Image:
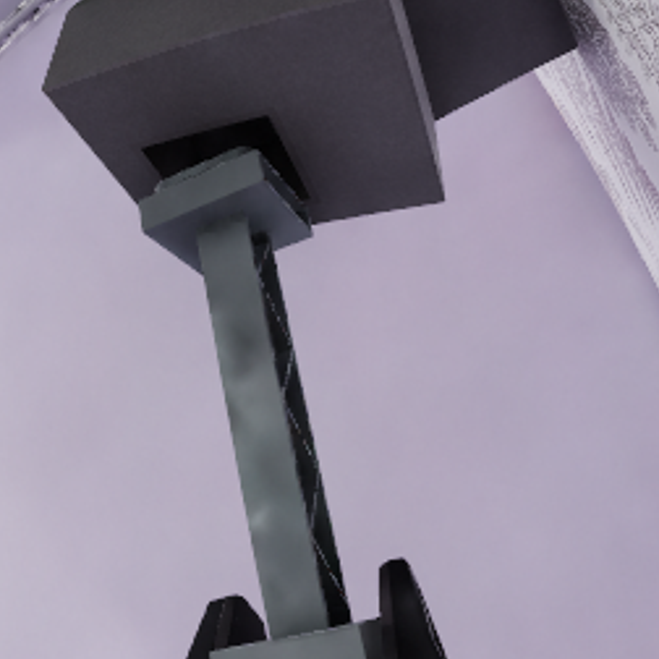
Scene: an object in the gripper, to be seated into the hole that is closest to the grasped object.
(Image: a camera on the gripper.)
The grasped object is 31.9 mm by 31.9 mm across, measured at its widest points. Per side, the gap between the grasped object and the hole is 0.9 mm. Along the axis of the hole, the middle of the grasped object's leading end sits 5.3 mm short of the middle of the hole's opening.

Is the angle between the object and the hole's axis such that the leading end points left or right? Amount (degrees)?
left, 12 deg

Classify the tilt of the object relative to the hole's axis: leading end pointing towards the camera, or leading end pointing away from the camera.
towards
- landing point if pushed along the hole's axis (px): (224, 172)
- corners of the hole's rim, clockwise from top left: (140, 148), (267, 115), (311, 199), (196, 223)

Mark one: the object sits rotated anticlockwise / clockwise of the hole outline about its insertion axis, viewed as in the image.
anticlockwise

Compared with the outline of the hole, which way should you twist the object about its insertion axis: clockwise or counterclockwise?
Twist it clockwise.

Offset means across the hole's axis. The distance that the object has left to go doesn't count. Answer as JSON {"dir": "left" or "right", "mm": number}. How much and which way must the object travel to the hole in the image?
{"dir": "right", "mm": 1.1}

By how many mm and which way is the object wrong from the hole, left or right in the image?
1.1 mm left
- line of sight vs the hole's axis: 49 deg
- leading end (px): (223, 188)

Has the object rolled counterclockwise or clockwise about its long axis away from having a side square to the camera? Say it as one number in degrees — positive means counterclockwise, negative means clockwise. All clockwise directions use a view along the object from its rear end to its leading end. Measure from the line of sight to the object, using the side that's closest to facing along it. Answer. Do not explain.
21
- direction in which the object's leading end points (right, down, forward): [-0.20, -0.94, 0.27]
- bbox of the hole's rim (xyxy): [140, 115, 311, 223]
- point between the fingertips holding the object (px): (333, 621)
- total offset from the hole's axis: 1.2 mm
